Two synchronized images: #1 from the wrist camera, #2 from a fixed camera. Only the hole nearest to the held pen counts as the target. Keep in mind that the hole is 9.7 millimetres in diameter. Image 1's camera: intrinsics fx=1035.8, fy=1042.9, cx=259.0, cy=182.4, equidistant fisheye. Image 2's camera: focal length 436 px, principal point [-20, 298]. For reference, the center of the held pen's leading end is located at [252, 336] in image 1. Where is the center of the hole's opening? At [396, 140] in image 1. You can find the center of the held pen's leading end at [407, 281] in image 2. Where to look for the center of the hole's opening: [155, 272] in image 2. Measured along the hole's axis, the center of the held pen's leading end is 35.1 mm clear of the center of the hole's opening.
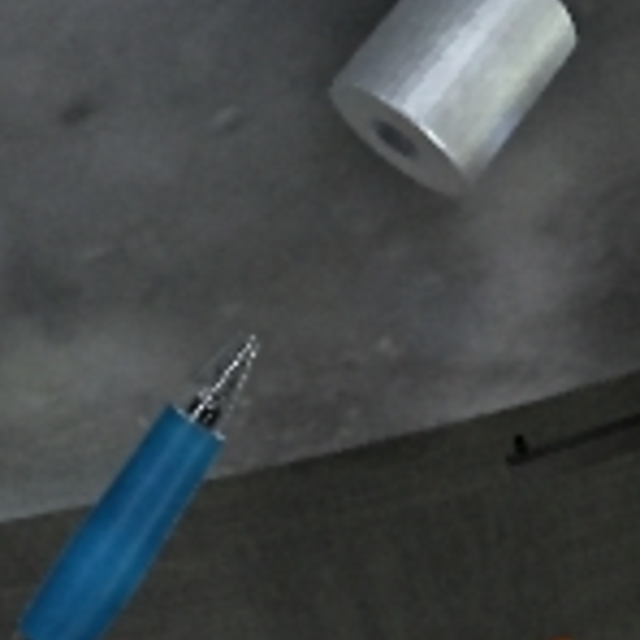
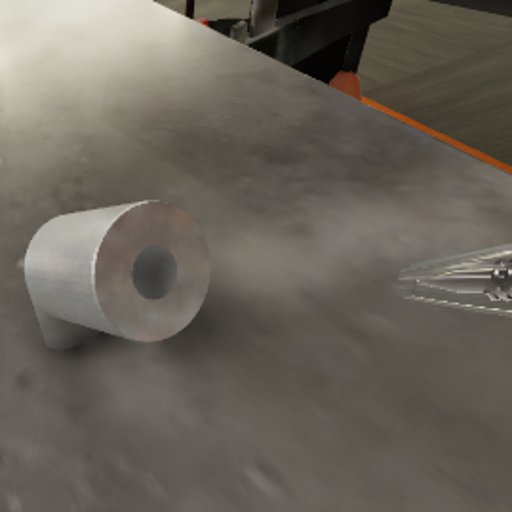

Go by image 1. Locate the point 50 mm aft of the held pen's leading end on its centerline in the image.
[65, 619]
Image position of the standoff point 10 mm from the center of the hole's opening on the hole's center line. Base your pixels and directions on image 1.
[354, 192]
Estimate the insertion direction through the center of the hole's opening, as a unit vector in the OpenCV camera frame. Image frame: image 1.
[0.63, -0.76, 0.15]
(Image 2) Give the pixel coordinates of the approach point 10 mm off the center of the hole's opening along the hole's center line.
[199, 275]
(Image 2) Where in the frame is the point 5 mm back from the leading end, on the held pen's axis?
[476, 280]
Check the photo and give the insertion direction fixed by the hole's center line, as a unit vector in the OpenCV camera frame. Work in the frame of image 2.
[-0.31, -0.10, 0.95]
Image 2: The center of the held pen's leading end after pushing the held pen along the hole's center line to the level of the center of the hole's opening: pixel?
[166, 269]
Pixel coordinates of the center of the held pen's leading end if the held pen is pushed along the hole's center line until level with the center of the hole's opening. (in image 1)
[402, 149]
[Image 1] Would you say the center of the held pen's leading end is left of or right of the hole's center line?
Right
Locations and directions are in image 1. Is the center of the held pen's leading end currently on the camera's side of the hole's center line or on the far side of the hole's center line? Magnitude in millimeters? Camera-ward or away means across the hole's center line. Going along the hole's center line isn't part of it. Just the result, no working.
Far side, 1.9 mm
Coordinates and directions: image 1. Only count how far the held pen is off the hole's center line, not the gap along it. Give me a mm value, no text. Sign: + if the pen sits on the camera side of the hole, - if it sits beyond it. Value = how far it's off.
-1.9
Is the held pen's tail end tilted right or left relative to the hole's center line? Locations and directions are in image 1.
Right
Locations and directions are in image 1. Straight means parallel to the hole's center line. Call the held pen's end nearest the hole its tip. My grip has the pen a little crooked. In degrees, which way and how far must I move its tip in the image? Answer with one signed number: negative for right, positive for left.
-6°
